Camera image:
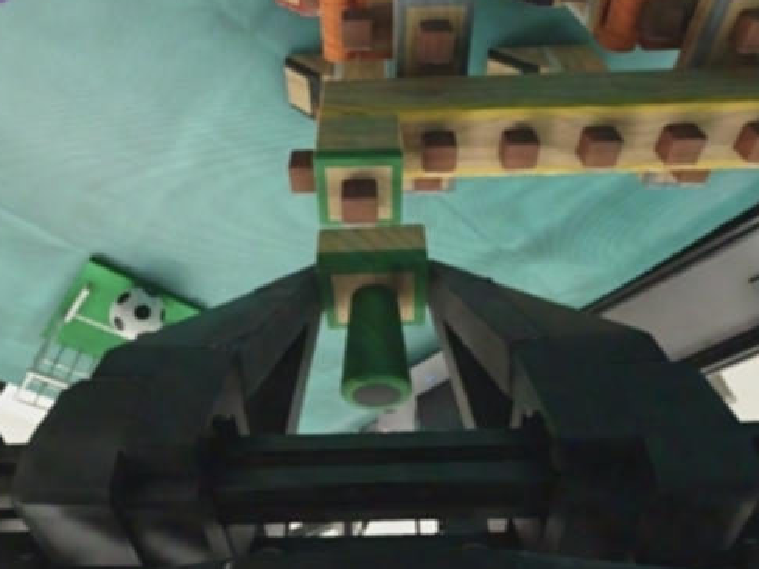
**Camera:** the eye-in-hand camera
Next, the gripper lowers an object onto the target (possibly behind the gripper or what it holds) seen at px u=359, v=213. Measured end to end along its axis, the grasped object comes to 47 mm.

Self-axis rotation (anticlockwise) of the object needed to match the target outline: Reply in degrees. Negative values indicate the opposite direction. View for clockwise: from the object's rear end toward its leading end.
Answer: -2

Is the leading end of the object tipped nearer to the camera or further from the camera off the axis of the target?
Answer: nearer

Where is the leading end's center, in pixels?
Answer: [373, 259]

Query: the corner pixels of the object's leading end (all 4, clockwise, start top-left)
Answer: [317, 226], [424, 221], [421, 288], [329, 292]

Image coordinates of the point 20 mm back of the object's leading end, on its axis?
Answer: [374, 310]

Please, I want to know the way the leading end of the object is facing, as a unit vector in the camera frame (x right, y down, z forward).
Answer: [0.00, -0.75, 0.66]

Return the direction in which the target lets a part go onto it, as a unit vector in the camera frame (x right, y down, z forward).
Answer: [0.00, -0.69, 0.73]

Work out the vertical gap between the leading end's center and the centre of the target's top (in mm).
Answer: 24.3

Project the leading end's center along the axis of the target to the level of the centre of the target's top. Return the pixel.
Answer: [371, 212]
